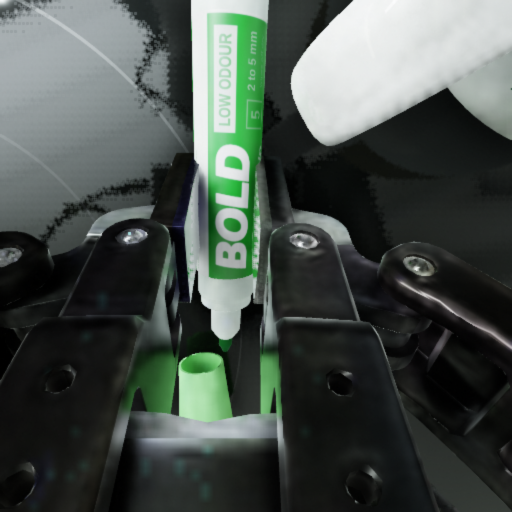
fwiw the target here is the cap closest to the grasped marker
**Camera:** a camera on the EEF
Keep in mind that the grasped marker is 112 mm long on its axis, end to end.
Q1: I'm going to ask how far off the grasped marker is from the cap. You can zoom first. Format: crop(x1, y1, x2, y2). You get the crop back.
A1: crop(140, 260, 290, 410)
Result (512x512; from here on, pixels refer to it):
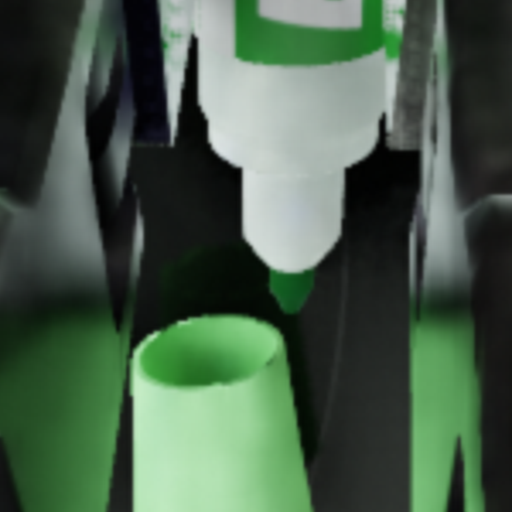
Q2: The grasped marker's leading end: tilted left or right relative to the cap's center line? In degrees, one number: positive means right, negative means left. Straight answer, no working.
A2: -3.8
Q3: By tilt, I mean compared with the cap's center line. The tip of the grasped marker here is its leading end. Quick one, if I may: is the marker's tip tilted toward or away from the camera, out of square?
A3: Away
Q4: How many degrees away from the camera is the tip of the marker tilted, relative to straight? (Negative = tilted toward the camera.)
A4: 9.6°
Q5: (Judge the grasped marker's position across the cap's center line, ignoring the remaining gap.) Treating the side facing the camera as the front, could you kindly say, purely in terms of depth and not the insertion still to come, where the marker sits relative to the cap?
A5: In front of it
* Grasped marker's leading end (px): (291, 309)
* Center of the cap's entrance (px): (208, 350)
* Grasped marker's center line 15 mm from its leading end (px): (293, 174)
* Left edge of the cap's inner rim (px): (138, 359)
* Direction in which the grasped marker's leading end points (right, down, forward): [-0.04, 0.93, 0.35]
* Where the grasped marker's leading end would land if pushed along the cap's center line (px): (295, 360)
